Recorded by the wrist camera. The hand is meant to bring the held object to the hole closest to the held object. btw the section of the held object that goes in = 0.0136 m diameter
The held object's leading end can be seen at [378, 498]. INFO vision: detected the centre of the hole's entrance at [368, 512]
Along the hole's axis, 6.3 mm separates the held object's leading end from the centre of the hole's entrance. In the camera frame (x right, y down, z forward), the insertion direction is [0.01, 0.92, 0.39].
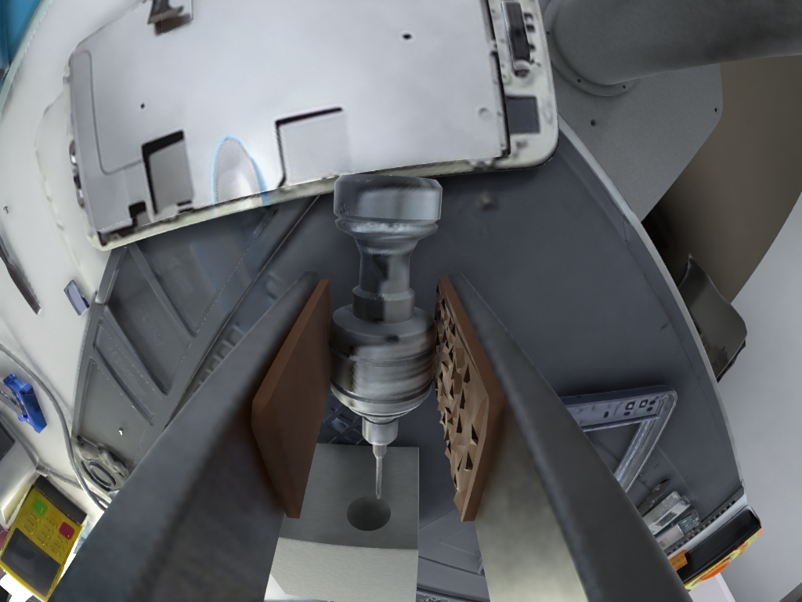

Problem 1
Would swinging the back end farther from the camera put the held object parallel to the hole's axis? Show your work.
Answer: Leading end at [378, 498]
50 mm back along its center line: [382, 360]
If it were straight, that would be at [367, 369]
The difference has a component of 8.9 px farther from the camera
At about 2.31 px/mm, that's 8.9 / 2.31 = 3.9 mm
Its back end leans asin(3.9 / 50) = 4° that way, so its leading end points closer to the camera
So: no
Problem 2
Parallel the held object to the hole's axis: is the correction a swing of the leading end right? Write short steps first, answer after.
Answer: Leading end at [378, 498]
50 mm back along its center line: [382, 360]
If it were straight, that would be at [367, 369]
The difference has a component of 16.3 px right
At about 4.26 px/mm, that's 16.3 / 4.26 = 3.8 mm
Its back end leans asin(3.8 / 50) = 4° that way, so its leading end points left
So: yes
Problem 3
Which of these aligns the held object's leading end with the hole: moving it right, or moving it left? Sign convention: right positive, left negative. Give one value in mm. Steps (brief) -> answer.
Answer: Leading end at [378, 498], hole at [368, 512]
Gap along the axis ≈ 6.3 mm
Pushed straight in, it lands at [379, 509]
Its miss has a component of 11.1 px right
Scale that way ≈ 3.08 px/mm
Offset = 11.1 / 3.08 = 3.6 mm
So: -3.6
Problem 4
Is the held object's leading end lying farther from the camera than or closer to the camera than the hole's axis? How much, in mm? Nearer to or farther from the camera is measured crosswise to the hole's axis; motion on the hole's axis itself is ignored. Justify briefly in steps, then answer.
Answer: Leading end at [378, 498], hole at [368, 512]
Gap along the axis ≈ 6.3 mm
Pushed straight in, it lands at [379, 509]
Its miss has a component of 2.8 px farther from the camera
Scale that way ≈ 2.43 px/mm
Offset = 2.8 / 2.43 = 1.2 mm
So: 1.2 mm farther
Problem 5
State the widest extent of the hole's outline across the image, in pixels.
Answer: 44
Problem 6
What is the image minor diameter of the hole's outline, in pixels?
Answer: 35
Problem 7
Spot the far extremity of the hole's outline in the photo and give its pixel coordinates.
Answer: [366, 496]
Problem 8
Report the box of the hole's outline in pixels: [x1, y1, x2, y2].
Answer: [346, 496, 390, 531]
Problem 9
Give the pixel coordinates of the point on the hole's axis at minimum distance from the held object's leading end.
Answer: [367, 502]
